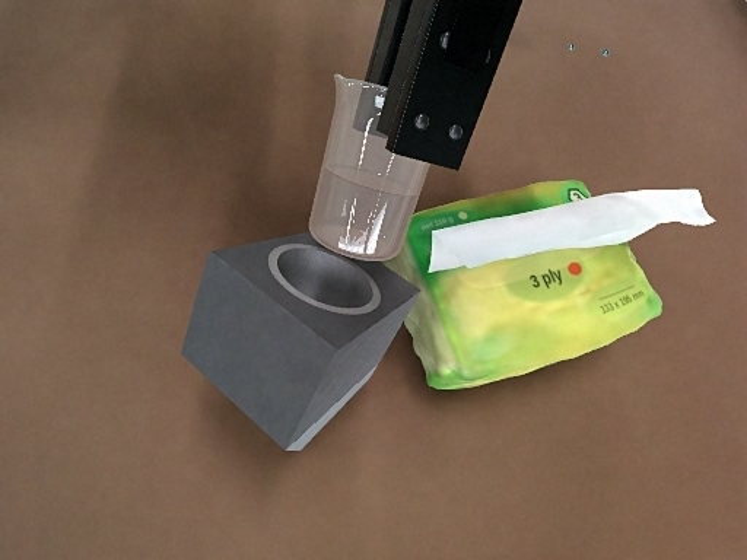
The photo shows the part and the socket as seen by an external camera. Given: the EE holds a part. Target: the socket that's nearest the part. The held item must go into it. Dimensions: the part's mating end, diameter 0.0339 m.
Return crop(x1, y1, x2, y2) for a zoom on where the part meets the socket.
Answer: crop(170, 60, 490, 380)
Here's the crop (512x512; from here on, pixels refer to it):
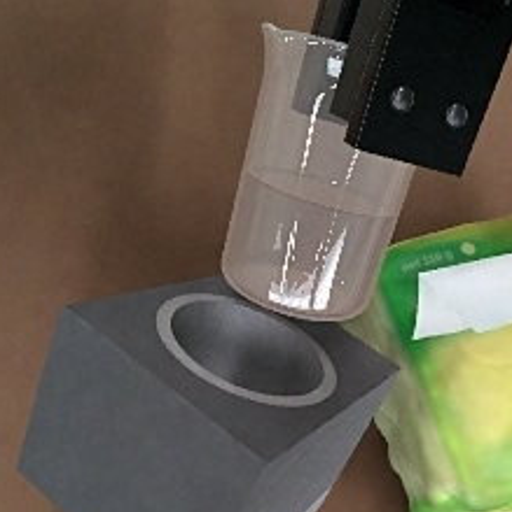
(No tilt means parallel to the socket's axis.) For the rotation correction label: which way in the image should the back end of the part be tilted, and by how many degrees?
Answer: Right, 8°
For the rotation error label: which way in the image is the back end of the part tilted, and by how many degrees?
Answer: Left, 8°
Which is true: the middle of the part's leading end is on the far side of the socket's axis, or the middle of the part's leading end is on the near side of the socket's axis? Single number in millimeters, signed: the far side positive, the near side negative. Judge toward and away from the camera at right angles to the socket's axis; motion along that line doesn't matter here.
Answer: -0.3
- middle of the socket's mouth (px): (250, 345)
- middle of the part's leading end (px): (292, 293)
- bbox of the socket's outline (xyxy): [170, 300, 324, 396]
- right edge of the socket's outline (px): (323, 377)
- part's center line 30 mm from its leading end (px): (330, 160)
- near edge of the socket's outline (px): (231, 383)
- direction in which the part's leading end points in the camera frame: [-0.28, 0.87, 0.41]
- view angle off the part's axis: 70 deg
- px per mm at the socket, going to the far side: 2.0
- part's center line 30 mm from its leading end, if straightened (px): (350, 169)
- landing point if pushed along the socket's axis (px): (265, 352)
